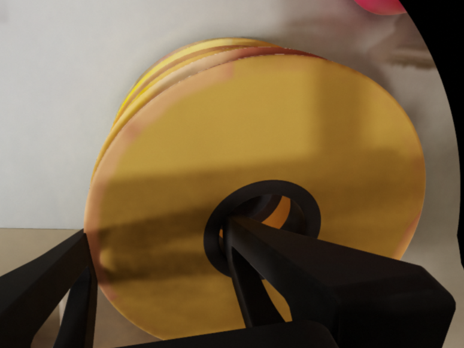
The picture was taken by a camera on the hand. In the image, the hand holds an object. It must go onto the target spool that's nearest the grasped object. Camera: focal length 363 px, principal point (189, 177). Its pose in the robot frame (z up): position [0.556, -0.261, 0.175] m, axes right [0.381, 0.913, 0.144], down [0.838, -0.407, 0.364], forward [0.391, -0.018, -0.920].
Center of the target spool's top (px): (239, 189)
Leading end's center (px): (250, 210)
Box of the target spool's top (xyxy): [99, 47, 367, 298]
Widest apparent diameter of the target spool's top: 273 px
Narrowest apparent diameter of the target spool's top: 242 px
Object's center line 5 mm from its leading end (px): (254, 217)
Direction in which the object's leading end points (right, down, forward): [-0.15, -0.45, 0.88]
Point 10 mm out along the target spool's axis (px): (245, 198)
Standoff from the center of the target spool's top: 23.1 mm
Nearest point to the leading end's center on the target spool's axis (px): (255, 212)
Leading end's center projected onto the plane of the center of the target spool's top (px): (235, 187)
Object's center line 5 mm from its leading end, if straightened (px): (254, 216)

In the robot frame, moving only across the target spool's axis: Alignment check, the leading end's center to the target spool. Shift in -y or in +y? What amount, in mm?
+y, 1.3 mm

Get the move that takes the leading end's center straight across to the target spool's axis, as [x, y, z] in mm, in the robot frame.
[1.7, 1.3, 0.0]

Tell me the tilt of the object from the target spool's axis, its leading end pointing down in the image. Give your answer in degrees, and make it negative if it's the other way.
-5

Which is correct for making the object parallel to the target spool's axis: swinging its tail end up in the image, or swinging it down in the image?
Up

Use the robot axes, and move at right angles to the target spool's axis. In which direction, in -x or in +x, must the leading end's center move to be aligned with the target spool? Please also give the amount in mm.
+x, 1.7 mm

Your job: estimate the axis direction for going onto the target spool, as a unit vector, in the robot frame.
[0.00, 0.00, -1.00]

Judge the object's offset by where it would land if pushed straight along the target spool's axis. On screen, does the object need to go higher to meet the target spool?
No

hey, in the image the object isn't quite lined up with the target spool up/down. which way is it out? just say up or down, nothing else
up
